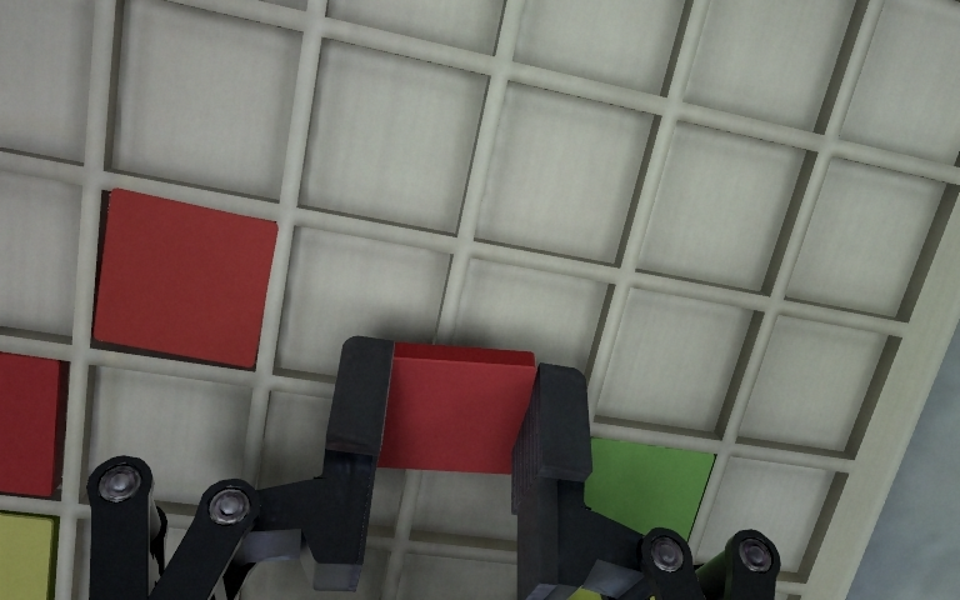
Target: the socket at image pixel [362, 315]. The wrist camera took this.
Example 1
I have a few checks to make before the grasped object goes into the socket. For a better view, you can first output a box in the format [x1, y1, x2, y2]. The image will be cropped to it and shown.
[200, 10, 790, 600]
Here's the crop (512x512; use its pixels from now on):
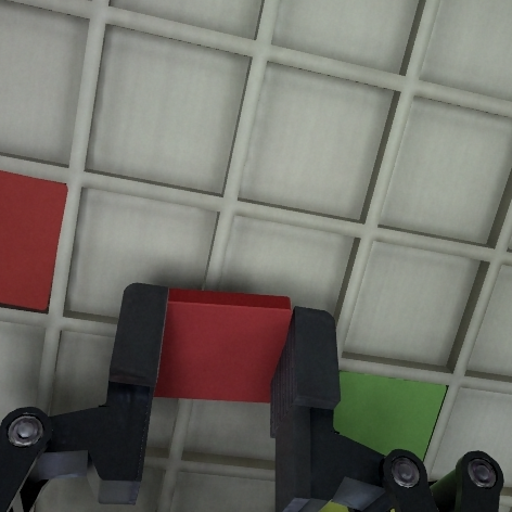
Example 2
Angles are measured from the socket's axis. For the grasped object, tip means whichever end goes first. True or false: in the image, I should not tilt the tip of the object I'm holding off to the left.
False
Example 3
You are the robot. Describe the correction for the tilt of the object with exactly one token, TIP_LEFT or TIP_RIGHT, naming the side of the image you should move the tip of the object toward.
TIP_LEFT
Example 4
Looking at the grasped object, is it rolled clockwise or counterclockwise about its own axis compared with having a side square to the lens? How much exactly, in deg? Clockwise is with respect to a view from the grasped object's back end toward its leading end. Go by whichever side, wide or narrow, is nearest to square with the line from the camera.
4 deg clockwise
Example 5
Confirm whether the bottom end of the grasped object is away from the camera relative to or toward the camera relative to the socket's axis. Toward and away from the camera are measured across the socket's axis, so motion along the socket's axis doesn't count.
away
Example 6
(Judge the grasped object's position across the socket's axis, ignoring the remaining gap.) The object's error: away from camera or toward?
Away from the camera.
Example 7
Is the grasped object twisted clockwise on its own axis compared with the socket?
no
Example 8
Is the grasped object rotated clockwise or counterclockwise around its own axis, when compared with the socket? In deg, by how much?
7 deg counterclockwise
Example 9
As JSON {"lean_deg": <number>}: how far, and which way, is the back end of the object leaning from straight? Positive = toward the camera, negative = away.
{"lean_deg": -20}
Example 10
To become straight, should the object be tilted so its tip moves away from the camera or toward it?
It should be tilted so its tip moves away from the camera.
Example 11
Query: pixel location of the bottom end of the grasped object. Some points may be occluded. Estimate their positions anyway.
(215, 341)
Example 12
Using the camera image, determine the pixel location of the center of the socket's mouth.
(140, 264)
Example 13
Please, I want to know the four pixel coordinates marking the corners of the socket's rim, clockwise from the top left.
(80, 185), (221, 211), (194, 336), (61, 317)
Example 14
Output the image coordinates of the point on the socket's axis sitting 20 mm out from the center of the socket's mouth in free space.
(137, 302)
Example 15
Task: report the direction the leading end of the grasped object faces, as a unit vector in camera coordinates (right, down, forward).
[-0.03, -0.60, 0.80]
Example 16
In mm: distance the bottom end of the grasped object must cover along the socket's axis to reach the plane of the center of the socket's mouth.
7 mm
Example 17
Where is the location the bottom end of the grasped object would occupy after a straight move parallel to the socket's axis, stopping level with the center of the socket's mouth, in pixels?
(212, 327)
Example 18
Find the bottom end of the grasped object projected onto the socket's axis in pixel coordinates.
(139, 276)
